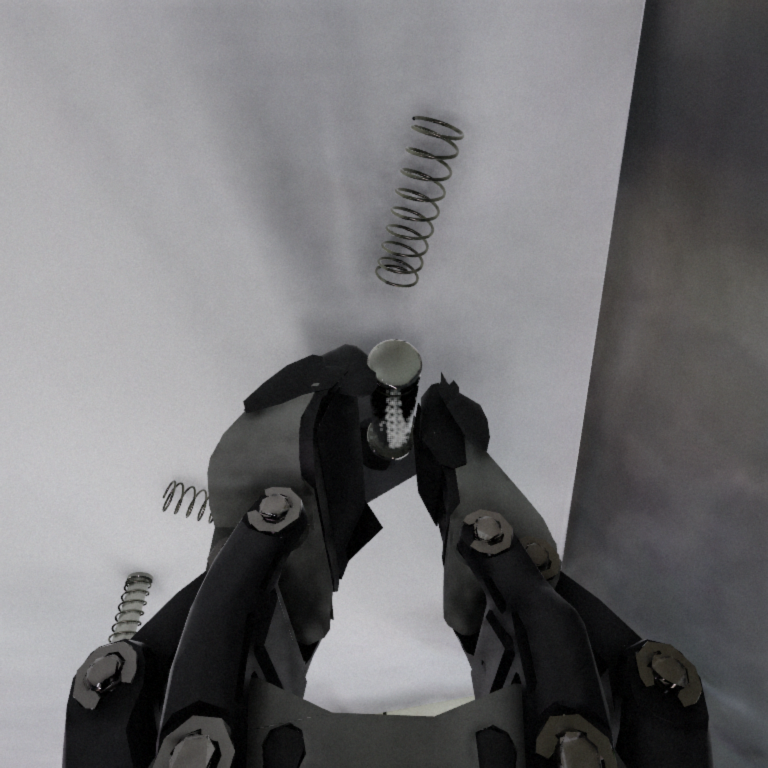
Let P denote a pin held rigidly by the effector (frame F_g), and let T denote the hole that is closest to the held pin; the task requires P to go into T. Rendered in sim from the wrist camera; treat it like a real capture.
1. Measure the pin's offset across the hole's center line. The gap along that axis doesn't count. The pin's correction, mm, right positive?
1 mm
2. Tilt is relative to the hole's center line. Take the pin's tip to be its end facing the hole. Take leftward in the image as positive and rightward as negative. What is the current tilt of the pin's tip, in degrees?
-16°
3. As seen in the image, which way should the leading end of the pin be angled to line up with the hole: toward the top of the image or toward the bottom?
top
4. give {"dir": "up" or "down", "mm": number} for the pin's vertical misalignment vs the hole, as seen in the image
{"dir": "down", "mm": 3}
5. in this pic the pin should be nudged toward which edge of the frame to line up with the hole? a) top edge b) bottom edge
a
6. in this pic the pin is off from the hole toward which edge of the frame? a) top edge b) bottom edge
b
